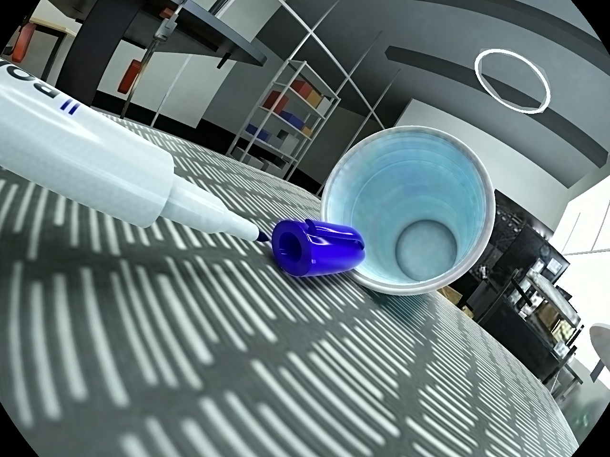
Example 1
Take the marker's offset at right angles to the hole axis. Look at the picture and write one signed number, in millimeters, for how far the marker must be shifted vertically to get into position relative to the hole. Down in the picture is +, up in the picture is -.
+1.8 mm

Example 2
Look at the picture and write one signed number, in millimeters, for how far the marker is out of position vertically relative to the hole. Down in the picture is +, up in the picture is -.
-1.8 mm

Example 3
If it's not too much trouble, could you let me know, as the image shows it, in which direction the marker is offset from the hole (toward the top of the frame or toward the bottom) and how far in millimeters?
Toward the top of the frame, 1.8 mm

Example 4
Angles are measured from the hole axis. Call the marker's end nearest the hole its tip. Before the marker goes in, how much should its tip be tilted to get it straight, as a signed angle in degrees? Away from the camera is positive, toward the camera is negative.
-8.0°

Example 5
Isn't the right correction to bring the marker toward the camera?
No

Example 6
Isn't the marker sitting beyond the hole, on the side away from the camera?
No

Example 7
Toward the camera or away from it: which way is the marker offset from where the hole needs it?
Toward

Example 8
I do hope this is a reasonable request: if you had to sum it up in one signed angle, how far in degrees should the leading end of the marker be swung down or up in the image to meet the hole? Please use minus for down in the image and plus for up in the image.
+10.8°

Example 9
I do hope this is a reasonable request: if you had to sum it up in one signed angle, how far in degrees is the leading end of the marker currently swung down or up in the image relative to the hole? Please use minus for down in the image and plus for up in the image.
-10.8°
